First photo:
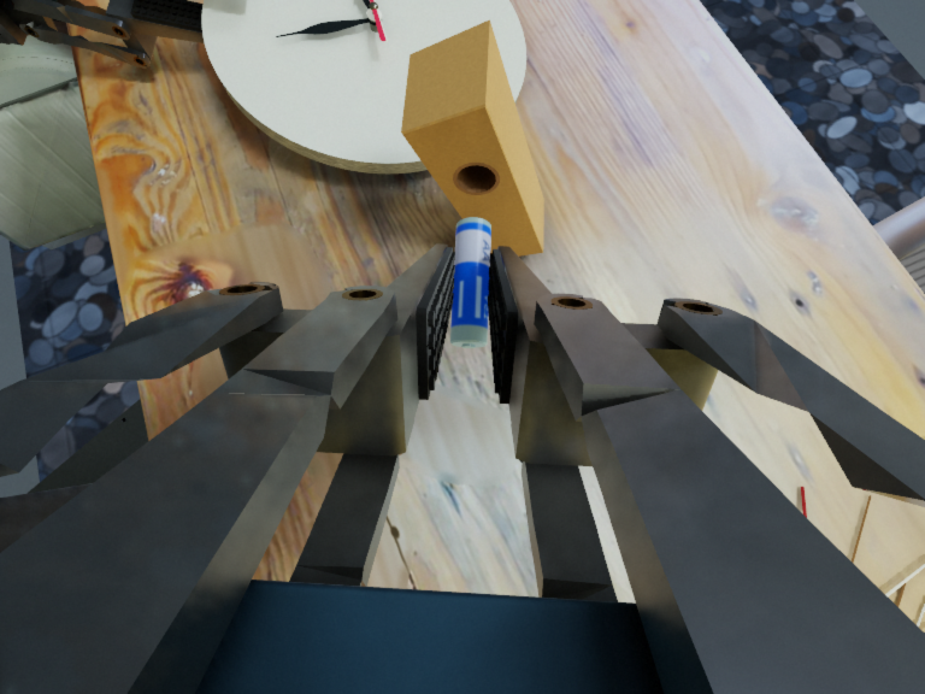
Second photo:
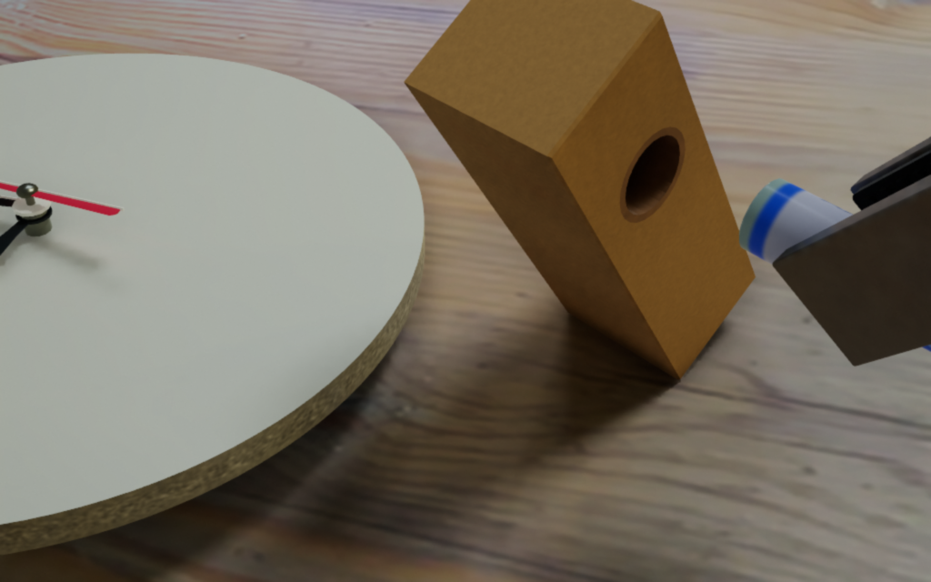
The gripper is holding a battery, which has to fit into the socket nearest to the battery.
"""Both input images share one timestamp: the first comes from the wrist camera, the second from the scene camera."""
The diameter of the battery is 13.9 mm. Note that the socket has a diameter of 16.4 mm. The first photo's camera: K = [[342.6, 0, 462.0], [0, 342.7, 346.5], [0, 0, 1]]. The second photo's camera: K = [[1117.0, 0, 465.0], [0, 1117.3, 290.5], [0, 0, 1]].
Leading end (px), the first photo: (473, 225)
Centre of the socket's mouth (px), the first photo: (476, 179)
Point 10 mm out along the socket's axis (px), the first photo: (475, 200)
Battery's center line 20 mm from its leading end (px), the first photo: (471, 273)
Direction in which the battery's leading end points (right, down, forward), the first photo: [0.05, -0.98, 0.17]
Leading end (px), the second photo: (760, 212)
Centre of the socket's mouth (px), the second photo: (653, 175)
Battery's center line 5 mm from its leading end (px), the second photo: (784, 225)
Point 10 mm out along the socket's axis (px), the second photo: (695, 196)
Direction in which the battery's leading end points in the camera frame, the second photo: [-0.71, -0.48, 0.51]
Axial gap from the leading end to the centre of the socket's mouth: 24 mm
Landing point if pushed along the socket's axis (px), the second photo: (653, 160)
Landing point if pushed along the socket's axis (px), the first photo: (476, 173)
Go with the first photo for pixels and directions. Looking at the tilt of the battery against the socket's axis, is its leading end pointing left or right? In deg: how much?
1° left
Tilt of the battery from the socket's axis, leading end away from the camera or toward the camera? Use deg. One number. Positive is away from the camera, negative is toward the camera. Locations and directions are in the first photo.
-3
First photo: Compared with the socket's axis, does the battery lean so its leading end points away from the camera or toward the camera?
Toward
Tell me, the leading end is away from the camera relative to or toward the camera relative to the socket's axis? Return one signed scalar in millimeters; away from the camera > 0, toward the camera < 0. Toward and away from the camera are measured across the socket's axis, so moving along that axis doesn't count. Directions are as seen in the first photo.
-4
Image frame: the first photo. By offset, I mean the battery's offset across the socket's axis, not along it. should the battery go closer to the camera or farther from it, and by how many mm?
farther from the camera, 4 mm
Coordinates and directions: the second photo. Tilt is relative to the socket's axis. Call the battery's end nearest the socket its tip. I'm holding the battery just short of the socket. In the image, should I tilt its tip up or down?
Down
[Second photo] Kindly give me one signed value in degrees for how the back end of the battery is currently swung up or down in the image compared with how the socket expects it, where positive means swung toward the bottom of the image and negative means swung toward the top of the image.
+2°
